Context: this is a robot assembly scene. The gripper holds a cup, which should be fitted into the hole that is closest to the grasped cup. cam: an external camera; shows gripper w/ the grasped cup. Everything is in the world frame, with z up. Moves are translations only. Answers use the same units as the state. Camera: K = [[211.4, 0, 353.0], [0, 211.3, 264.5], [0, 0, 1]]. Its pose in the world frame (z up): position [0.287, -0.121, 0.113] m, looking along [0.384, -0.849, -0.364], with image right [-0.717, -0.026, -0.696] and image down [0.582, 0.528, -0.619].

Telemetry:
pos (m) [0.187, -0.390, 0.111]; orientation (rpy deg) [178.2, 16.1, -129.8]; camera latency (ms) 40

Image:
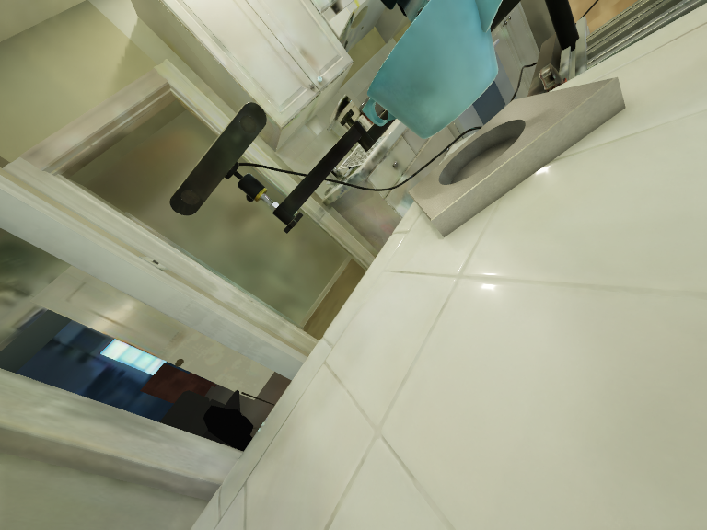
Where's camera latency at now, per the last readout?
40 ms
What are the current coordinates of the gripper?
[0.187, -0.390, 0.111]
